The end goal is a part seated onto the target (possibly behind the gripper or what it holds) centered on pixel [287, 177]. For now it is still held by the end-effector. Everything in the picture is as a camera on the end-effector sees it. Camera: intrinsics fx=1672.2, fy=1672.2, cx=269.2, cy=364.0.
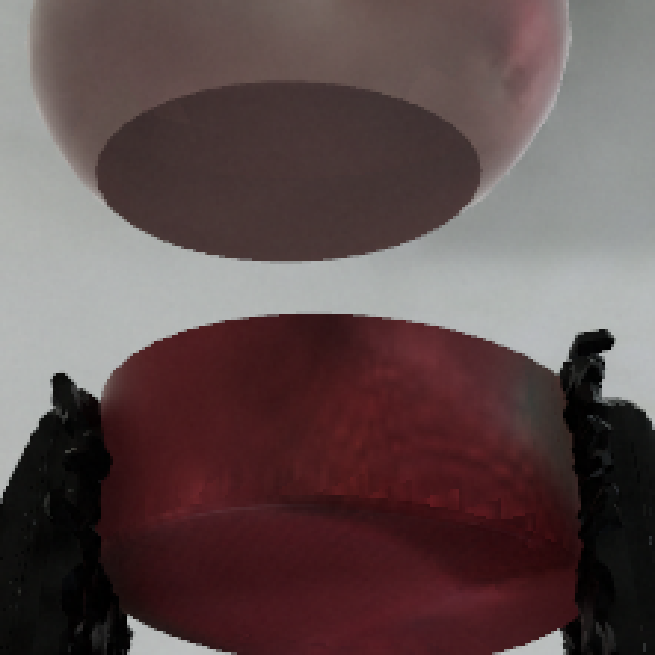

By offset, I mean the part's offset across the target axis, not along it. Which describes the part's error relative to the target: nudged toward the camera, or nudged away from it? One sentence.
It's nudged away from the camera.

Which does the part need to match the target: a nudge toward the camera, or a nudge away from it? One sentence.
It needs a nudge toward the camera.

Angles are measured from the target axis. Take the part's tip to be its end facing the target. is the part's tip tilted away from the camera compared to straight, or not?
no

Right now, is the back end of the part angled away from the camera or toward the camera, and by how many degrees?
Away from the camera, 4 degrees
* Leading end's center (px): (340, 419)
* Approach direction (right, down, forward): [0.04, -0.83, 0.56]
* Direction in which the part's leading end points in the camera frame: [0.05, -0.87, 0.49]
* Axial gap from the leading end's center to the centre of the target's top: 15 mm
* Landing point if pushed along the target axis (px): (344, 253)
